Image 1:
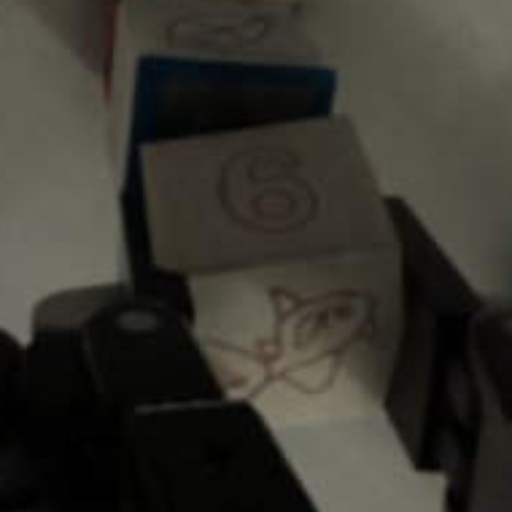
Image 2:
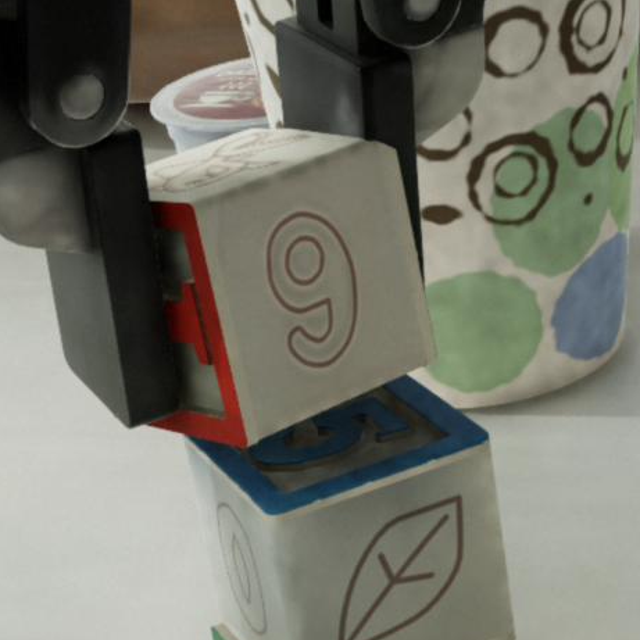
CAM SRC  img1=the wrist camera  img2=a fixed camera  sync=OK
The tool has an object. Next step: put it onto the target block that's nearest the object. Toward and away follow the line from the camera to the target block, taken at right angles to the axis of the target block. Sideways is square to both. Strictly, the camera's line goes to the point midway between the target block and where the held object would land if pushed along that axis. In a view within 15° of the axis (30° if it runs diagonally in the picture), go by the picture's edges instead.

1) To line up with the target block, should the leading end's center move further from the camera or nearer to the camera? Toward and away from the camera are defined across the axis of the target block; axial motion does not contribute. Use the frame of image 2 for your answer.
Nearer
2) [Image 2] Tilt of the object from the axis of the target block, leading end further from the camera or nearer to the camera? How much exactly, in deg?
8.5° nearer
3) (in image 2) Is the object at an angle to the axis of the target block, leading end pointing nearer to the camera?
Yes
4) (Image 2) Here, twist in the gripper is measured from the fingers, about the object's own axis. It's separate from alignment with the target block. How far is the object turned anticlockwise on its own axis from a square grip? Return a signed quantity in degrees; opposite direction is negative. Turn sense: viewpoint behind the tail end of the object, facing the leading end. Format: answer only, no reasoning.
11.6
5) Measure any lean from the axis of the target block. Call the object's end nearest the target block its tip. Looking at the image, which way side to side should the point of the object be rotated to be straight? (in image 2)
Left
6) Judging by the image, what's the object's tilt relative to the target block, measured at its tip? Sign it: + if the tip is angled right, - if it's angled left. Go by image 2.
3.2°
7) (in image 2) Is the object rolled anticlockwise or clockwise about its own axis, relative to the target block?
Anticlockwise
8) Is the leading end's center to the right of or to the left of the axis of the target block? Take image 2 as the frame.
Left
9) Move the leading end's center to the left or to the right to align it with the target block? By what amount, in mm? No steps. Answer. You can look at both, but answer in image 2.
6 mm right
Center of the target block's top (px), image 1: [226, 152]
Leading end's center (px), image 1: [250, 206]
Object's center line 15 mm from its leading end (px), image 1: [267, 273]
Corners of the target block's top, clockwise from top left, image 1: [137, 55], [341, 68], [308, 242], [117, 230]
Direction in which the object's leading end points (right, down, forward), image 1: [0.01, -0.52, 0.85]
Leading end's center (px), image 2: [273, 391]
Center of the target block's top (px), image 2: [330, 428]
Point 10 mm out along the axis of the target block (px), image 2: [318, 356]
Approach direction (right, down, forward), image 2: [0.16, 0.89, 0.43]
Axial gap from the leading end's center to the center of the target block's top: 4 mm
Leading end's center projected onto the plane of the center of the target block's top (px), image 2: [277, 418]
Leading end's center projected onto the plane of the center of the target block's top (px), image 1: [246, 194]
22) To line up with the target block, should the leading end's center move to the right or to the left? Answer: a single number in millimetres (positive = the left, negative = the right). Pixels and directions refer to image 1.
1
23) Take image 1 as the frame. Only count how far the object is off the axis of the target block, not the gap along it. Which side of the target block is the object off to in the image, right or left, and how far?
Right, 1 mm
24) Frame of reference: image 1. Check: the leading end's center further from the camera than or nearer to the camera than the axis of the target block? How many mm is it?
8 mm further
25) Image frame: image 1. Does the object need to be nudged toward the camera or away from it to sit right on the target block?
Toward it
